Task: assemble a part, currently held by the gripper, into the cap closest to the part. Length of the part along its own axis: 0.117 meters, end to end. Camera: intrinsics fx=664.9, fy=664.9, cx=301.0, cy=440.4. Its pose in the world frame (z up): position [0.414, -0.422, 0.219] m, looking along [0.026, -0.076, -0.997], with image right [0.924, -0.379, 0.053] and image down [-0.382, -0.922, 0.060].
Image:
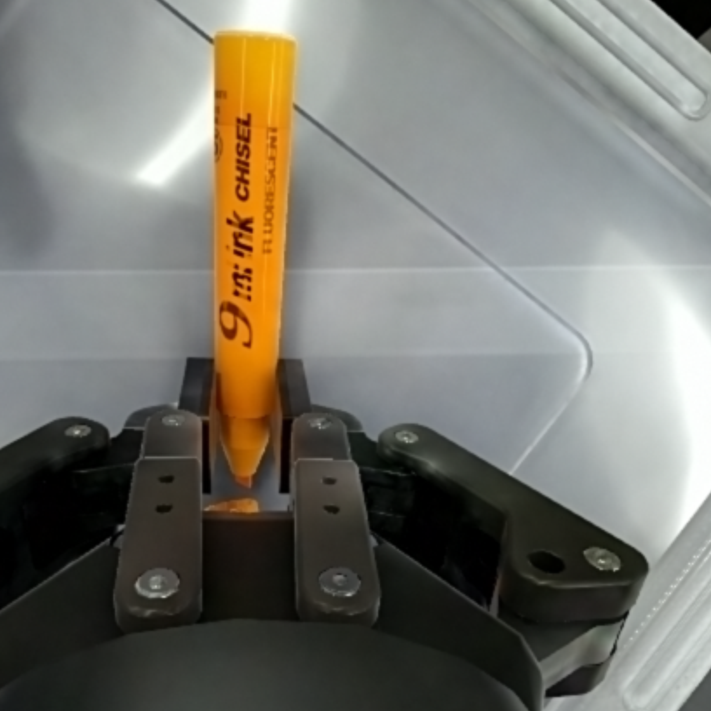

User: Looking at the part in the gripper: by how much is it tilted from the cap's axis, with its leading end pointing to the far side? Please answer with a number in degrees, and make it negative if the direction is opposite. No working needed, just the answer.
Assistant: 22
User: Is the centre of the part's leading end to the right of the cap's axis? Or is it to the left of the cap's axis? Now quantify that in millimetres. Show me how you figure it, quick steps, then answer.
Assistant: Leading end at [244, 486], cap at [230, 505]
Gap along the axis ≈ 4.9 mm
Pushed straight in, it lands at [247, 502]
Its miss has a component of 18.0 px right
Scale that way ≈ 3.34 px/mm
Offset = 18.0 / 3.34 = 5.4 mm
So: 5.4 mm right
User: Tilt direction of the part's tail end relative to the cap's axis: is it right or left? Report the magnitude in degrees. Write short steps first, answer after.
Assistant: Leading end at [244, 486]
50 mm back along its center line: [249, 324]
If it were straight, that would be at [216, 320]
The difference has a component of 29.8 px right
At about 3.57 px/mm, that's 29.8 / 3.57 = 8.3 mm
Its tail end leans asin(8.3 / 50) = 10° that way, so its leading end points left
So: 10° right
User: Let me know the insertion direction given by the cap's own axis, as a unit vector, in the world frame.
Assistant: [-0.22, -0.97, -0.03]
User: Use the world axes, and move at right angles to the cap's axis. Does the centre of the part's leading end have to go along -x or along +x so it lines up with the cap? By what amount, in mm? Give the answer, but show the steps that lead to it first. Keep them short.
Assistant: Move right ≈ -5.4 mm, along [0.97, -0.22, -0.07]
Move to the far side ≈ -0.4 mm, along [-0.06, 0.05, -1.00]
x: -5.4 × 0.97 + -0.4 × -0.06 = -5.2 mm
So: 5.2 mm -x
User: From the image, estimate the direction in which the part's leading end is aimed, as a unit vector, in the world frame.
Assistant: [-0.39, -0.83, -0.39]
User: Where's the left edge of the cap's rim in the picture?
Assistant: [207, 509]
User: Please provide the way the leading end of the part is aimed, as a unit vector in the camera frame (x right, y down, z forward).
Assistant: [-0.06, 0.89, 0.44]
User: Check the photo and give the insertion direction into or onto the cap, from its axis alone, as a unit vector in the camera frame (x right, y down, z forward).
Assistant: [0.16, 0.98, 0.10]
